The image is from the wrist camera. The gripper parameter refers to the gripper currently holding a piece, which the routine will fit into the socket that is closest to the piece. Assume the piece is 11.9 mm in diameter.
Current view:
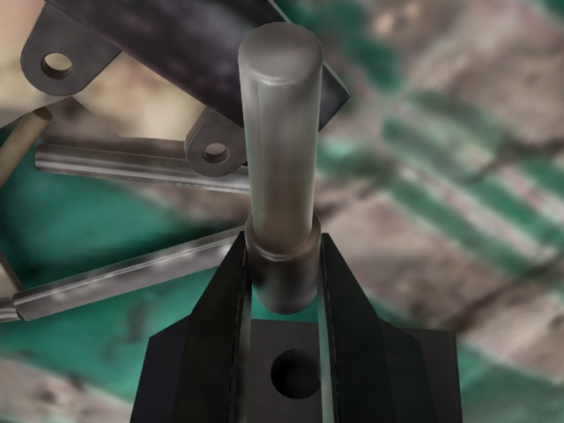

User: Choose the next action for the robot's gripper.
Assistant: Swing the piece's tail end 6° away from the camera, pivoting on its leading end. Move the piece 2.0 mm right and 2.4 mm away from the camera. Then slide it straight in.
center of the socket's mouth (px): (297, 373)
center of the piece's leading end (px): (285, 286)
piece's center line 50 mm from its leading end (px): (276, 116)
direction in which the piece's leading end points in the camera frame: [0.03, 0.50, 0.86]
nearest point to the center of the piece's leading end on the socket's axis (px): (296, 275)
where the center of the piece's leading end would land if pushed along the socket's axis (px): (289, 382)
